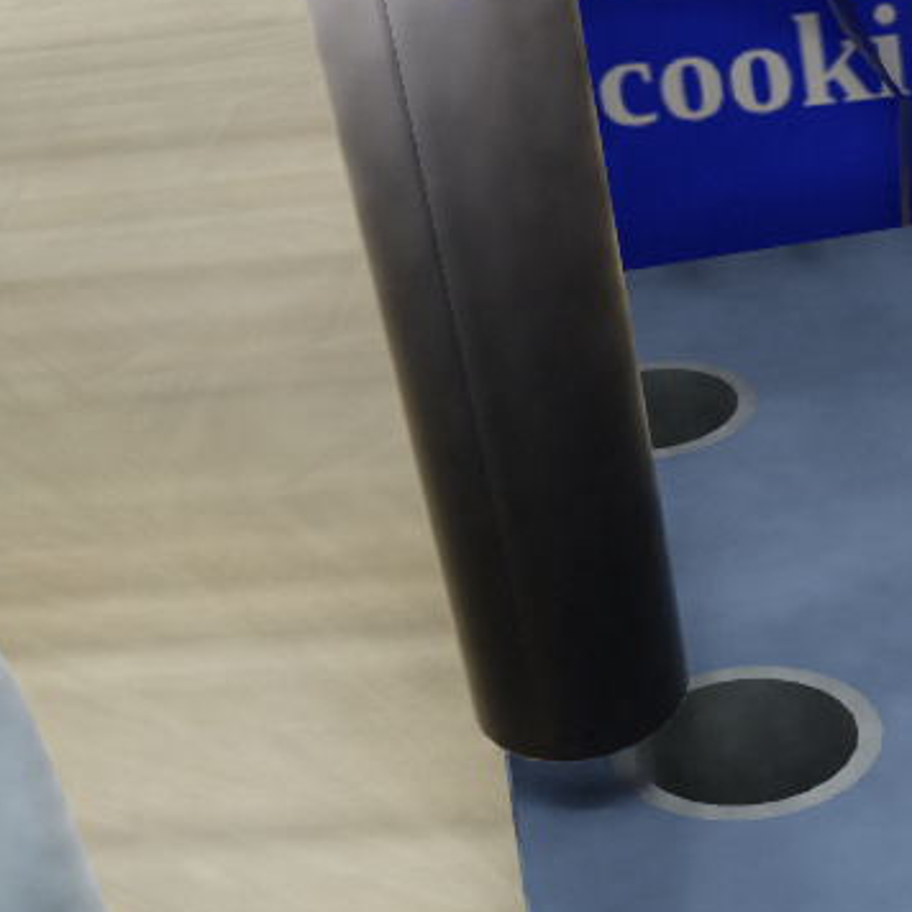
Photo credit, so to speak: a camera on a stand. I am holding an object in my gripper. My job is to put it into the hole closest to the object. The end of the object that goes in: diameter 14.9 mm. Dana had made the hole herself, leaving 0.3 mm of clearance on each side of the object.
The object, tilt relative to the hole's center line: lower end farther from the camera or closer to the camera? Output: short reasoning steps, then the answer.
Lower end at [581, 696]
30 mm back along its center line: [503, 310]
If it were straight, that would be at [524, 289]
The difference has a component of 16.1 px closer to the camera
At about 6.7 px/mm, that's 16.1 / 6.7 = 2.4 mm
Its back end leans asin(2.4 / 30) = 5° that way, so its lower end points farther from the camera
Answer: farther

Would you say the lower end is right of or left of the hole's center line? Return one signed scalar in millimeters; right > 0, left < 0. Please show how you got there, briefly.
Lower end at [581, 696], hole at [745, 739]
Gap along the axis ≈ 6.0 mm
Pushed straight in, it lands at [591, 768]
Its miss has a component of 155.9 px left
Scale that way ≈ 14.48 px/mm
Offset = 155.9 / 14.48 = 10.8 mm
Answer: -10.8

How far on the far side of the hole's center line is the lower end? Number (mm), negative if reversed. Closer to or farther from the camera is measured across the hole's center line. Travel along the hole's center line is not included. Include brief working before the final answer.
Lower end at [581, 696], hole at [745, 739]
Gap along the axis ≈ 6.0 mm
Pushed straight in, it lands at [591, 768]
Its miss has a component of 10.8 px closer to the camera
Scale that way ≈ 8.15 px/mm
Offset = 10.8 / 8.15 = 1.3 mm
Answer: -1.3
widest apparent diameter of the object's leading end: 220 px
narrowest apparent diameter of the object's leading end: 133 px
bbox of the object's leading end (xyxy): [473, 629, 691, 767]
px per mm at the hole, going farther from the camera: 8.1
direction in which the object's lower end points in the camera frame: [0.18, 0.77, 0.60]
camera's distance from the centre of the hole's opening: 17.4 cm
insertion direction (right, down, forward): [0.14, 0.83, 0.54]
